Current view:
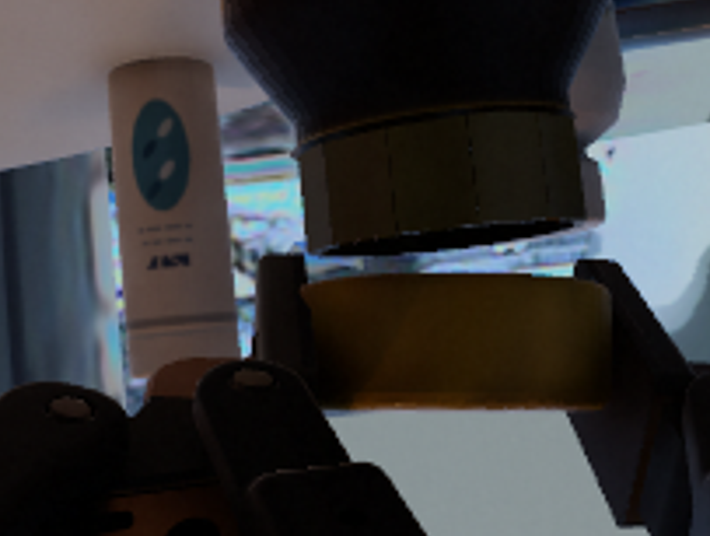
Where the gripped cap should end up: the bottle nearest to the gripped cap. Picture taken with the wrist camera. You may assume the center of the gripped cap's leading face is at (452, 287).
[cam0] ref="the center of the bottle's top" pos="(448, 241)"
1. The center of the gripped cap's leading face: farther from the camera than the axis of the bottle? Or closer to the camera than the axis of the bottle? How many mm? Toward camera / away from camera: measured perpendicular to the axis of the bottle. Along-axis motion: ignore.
Can't tell exactly from this view: probably between 3.0 mm farther and 27.0 mm farther. I'd look again from closer, or from another side.
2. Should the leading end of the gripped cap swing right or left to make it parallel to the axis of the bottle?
left
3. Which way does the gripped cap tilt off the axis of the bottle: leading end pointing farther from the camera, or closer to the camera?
farther
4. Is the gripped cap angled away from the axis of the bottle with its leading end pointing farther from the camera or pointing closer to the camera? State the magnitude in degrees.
farther, 4°
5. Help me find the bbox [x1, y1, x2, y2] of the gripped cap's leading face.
[294, 267, 610, 302]
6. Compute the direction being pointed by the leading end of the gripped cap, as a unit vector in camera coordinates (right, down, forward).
[0.04, -0.96, 0.27]
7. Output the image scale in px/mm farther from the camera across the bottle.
0.6
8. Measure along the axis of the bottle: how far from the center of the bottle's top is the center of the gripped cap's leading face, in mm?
5.6 mm
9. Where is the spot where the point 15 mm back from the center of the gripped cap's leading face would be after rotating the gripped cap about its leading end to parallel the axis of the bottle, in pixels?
(464, 400)
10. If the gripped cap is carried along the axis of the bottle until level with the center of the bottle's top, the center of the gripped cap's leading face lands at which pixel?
(447, 245)
